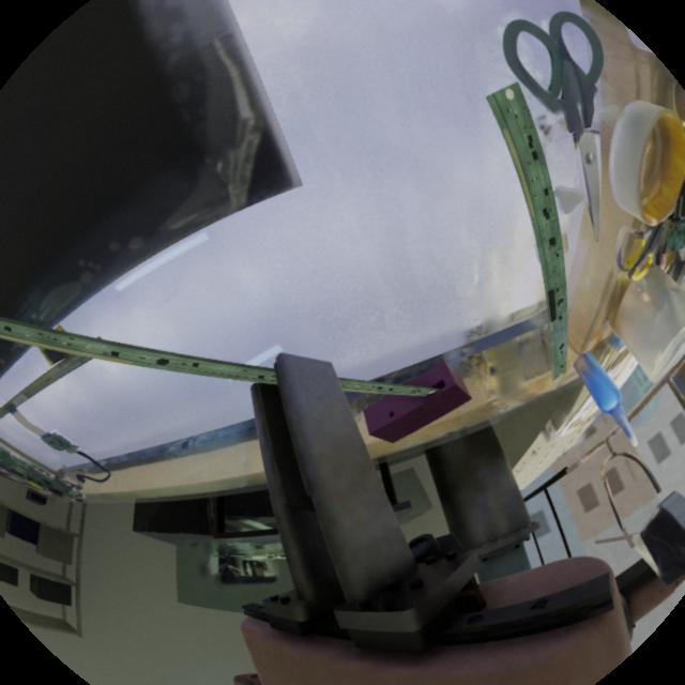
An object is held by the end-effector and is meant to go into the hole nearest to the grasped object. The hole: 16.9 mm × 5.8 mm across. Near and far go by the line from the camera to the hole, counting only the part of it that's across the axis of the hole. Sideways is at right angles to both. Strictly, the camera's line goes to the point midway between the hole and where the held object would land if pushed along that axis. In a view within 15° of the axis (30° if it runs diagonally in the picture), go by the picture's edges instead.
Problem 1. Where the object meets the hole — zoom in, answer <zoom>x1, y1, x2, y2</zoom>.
<zoom>360, 320, 470, 430</zoom>
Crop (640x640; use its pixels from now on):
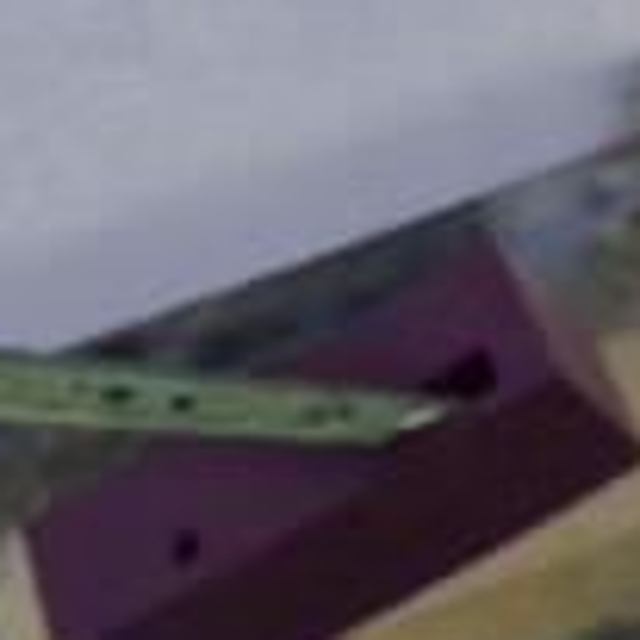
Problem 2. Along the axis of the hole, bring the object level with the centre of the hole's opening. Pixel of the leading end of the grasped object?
(428, 427)
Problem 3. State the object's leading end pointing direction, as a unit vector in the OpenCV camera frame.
[0.71, 0.17, 0.68]
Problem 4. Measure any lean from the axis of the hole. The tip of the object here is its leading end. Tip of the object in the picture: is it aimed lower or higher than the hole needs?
higher
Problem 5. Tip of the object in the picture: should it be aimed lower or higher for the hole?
lower
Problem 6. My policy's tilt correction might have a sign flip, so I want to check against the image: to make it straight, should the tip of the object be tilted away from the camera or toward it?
The tip should be tilted toward the camera.
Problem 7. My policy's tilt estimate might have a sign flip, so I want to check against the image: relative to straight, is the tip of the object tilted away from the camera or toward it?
The tip is tilted away from the camera.
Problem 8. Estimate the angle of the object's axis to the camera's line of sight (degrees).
28°
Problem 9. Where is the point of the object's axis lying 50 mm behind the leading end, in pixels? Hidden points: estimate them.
(181, 401)
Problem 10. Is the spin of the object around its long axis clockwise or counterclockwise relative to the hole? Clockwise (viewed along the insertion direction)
Clockwise
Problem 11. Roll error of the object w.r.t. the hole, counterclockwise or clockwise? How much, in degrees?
Clockwise, 11°
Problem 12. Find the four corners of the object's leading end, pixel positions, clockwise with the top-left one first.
(377, 434), (460, 398), (462, 406), (380, 442)
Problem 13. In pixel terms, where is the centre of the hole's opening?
(435, 399)
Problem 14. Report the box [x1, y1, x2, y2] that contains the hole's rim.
[372, 345, 501, 452]
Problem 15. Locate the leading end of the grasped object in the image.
(419, 420)
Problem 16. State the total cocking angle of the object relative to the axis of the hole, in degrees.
16°
